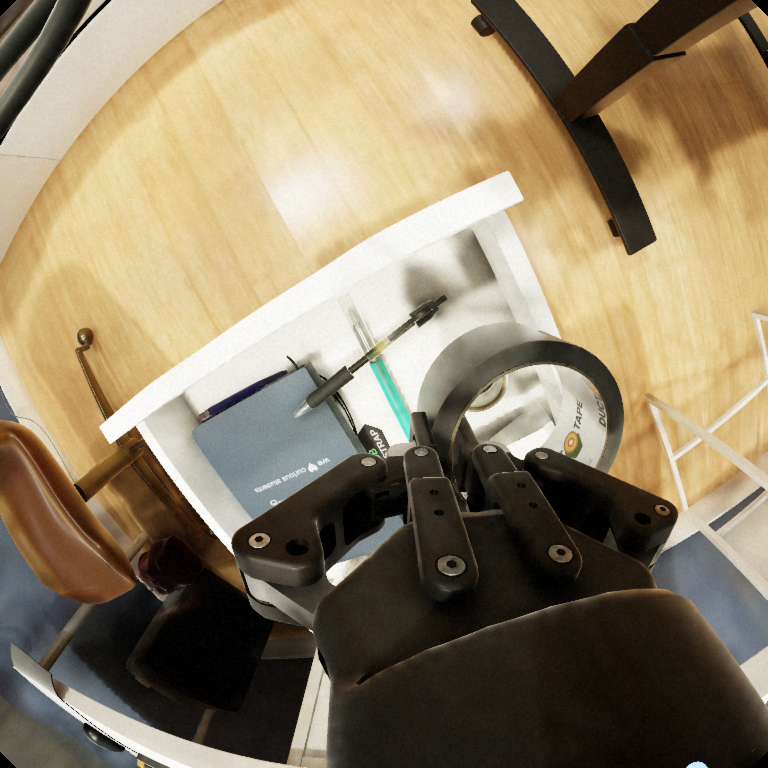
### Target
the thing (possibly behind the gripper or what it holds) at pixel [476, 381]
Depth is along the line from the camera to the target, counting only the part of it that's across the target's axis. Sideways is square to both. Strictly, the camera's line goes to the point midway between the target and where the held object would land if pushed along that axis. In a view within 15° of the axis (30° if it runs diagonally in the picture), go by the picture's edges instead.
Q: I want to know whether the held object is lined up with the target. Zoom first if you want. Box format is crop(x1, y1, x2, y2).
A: crop(390, 250, 610, 470)
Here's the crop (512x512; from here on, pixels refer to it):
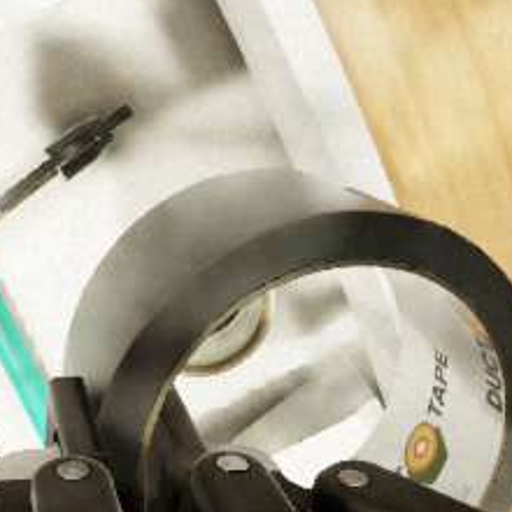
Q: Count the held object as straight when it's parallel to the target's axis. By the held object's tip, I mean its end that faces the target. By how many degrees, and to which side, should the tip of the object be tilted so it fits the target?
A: 6° to the right
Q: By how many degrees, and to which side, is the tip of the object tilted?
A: 6° to the left
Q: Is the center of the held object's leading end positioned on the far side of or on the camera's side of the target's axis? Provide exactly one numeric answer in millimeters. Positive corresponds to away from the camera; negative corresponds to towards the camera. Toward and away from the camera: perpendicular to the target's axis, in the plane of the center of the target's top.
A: -3.6
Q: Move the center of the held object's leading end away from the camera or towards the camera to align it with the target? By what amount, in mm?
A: Away, 3.6 mm
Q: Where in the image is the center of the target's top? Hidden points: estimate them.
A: (200, 307)
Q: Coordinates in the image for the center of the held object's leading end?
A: (261, 367)
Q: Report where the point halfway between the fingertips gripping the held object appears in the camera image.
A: (104, 418)
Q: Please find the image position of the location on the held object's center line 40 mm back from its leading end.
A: (321, 441)
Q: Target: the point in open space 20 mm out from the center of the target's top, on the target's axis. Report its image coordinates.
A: (210, 330)
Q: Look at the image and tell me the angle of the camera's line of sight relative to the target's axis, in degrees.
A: 21°
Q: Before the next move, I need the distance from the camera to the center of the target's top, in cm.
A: 26.8 cm
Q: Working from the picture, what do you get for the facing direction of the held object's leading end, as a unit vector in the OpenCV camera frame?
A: [-0.02, -0.31, 0.95]
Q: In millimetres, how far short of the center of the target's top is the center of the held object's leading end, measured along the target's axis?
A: 62.6 mm
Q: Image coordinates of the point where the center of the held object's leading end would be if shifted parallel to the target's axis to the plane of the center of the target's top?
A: (218, 286)
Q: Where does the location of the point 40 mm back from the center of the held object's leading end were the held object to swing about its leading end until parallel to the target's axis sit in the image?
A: (301, 446)
